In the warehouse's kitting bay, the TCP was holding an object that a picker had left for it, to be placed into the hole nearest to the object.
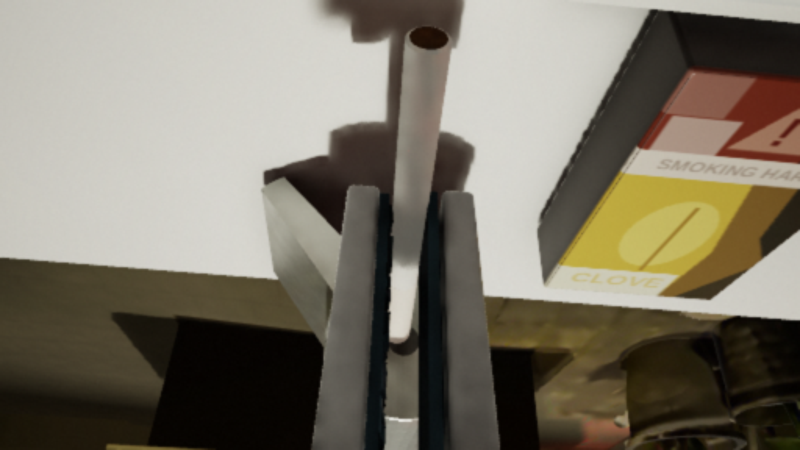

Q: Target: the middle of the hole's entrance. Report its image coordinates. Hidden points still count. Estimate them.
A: [403, 340]
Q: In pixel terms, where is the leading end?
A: [396, 332]
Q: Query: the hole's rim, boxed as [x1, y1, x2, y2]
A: [387, 324, 419, 355]
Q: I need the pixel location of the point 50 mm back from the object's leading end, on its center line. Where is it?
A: [409, 210]
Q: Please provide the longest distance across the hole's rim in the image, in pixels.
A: 33 px
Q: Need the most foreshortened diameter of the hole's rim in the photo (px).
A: 30 px
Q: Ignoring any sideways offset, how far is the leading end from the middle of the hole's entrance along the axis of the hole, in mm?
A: 3.5 mm
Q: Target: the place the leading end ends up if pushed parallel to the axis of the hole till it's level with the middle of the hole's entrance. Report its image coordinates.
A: [395, 337]
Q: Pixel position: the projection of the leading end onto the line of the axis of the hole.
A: [405, 335]
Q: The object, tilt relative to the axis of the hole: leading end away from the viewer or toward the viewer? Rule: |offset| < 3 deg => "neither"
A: Toward
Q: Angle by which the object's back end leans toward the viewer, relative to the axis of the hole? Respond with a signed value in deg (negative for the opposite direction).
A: -4.2
